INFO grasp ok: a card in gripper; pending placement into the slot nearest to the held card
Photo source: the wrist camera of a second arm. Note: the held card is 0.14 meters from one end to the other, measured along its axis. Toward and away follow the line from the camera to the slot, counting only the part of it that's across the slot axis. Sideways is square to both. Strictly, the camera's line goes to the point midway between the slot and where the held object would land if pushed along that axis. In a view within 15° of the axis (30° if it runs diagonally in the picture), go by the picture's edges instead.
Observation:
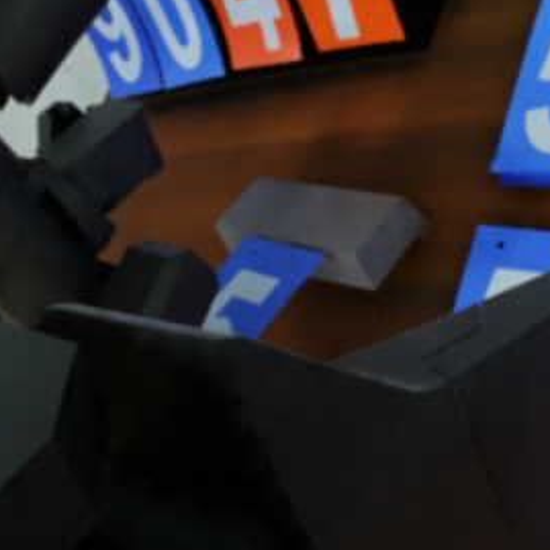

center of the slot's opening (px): (291, 248)
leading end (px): (284, 243)
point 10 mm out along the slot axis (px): (281, 260)
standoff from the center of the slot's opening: 2.3 mm
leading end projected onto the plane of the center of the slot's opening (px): (287, 241)
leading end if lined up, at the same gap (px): (289, 251)

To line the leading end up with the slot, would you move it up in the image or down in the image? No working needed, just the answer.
down

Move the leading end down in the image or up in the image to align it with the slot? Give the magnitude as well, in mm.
down, 4.8 mm

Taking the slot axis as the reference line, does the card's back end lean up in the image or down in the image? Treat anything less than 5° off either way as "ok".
ok

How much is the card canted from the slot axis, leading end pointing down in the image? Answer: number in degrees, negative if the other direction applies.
0

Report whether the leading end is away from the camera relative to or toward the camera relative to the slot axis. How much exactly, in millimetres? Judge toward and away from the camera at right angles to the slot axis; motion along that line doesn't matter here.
Unclear from this view: probably between 11.0 mm toward and 1.0 mm away. I'd look again from closer, or from another side.
